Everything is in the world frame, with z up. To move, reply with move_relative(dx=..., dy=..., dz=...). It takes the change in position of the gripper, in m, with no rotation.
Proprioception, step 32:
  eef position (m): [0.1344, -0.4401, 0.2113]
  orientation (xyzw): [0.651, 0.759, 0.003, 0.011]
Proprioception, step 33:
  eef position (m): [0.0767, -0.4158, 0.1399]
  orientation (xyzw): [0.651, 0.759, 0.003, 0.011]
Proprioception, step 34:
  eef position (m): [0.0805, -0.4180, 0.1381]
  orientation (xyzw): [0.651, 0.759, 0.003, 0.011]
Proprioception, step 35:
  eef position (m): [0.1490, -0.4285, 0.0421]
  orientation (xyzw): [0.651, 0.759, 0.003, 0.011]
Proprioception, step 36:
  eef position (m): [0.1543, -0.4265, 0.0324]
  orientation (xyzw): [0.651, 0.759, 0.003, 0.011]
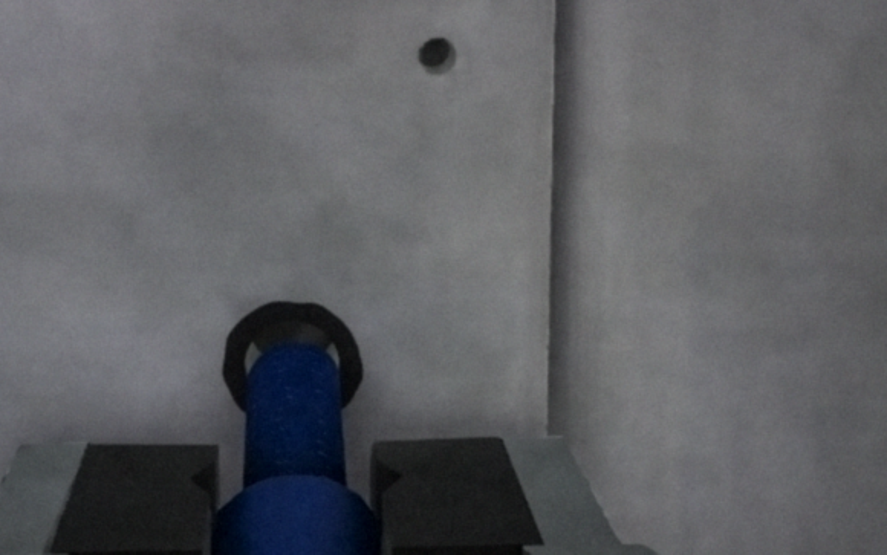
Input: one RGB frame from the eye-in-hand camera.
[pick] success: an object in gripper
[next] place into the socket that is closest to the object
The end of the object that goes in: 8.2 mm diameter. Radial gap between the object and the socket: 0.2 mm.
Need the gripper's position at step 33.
[0.0767, -0.4158, 0.1399]
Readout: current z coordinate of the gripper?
0.0324 m
